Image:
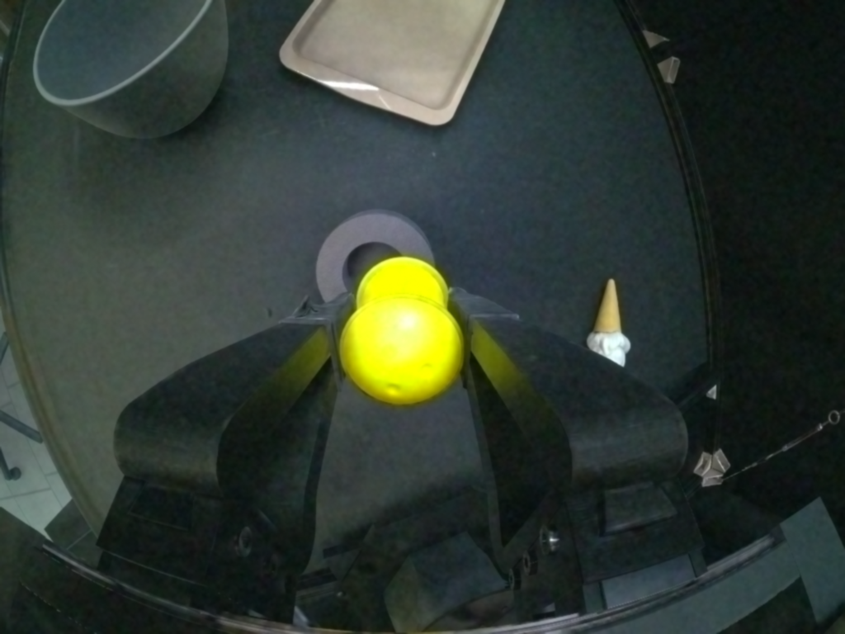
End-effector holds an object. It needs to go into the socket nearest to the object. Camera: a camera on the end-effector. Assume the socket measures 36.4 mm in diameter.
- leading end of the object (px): (403, 302)
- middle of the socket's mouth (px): (375, 274)
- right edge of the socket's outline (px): (408, 274)
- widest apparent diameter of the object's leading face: 93 px
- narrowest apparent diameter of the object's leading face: 87 px
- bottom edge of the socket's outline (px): (376, 306)
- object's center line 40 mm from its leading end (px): (402, 352)
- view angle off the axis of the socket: 16°
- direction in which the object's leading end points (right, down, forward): [-0.04, -0.37, 0.93]
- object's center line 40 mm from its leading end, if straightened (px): (402, 353)
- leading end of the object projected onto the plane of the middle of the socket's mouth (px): (403, 260)
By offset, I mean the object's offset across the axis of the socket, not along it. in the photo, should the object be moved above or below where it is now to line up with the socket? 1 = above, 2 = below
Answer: 2
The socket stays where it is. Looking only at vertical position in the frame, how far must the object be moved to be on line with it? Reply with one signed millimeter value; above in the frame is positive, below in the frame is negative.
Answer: -8 mm
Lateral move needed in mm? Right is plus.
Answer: -16 mm
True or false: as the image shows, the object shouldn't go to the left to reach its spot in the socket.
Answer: False
